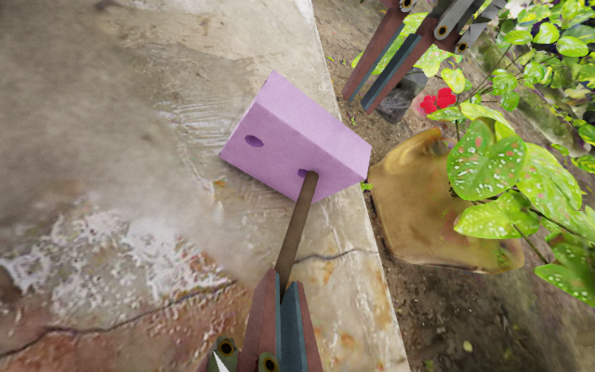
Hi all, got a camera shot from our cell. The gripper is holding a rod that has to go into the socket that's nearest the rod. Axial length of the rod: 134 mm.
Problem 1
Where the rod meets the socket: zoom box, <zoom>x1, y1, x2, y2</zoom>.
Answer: <zoom>270, 140, 370, 240</zoom>
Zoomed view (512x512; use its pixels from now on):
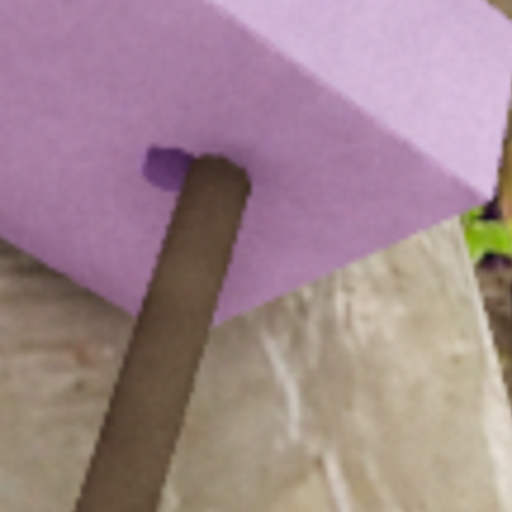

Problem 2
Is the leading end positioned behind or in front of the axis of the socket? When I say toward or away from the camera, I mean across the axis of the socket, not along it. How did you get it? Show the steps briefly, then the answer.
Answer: Leading end at (220, 175), socket at (179, 173)
Gap along the axis ≈ 1.3 mm
Pushed straight in, it lands at (222, 169)
Its miss has a component of 16.8 px toward the viewer
Scale that way ≈ 3.02 px/mm
Offset = 16.8 / 3.02 = 5.6 mm
Final answer: in front

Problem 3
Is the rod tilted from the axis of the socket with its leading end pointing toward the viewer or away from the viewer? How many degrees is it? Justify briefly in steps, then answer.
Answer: If it were straight, the rod would be seen about 56° from end-on
It's seen about 48° from end-on
Its back end leans 56 - 48 = 8° toward the viewer, so its leading end points away from the viewer
Final answer: 8° away
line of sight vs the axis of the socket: 56°
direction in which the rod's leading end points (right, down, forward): [0.26, -0.74, 0.62]
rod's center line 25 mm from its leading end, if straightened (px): (185, 288)
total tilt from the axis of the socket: 7°
